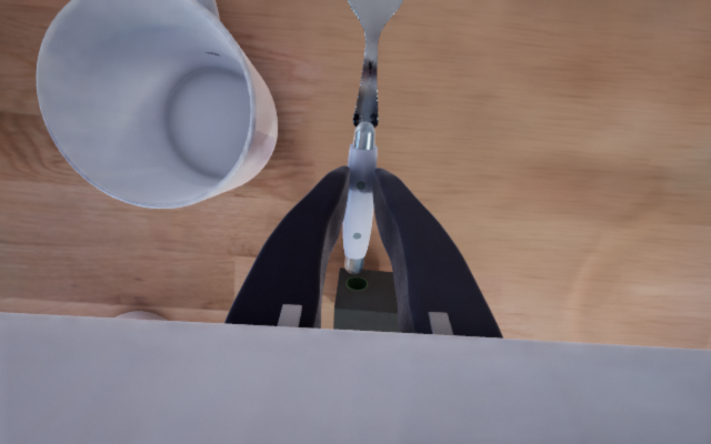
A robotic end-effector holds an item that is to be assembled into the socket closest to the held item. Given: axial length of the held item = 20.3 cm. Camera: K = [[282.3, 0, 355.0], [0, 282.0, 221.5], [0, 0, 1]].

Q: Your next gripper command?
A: Move the item 3.0 mm right. Then slide it straight in.
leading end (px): [353, 272]
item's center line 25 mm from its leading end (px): [355, 245]
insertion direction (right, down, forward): [-0.06, 0.80, 0.60]
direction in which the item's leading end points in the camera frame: [-0.06, 0.79, 0.60]
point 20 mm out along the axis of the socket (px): [358, 263]
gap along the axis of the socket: 11.1 mm
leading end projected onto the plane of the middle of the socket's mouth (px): [352, 283]
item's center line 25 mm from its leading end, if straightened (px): [355, 245]
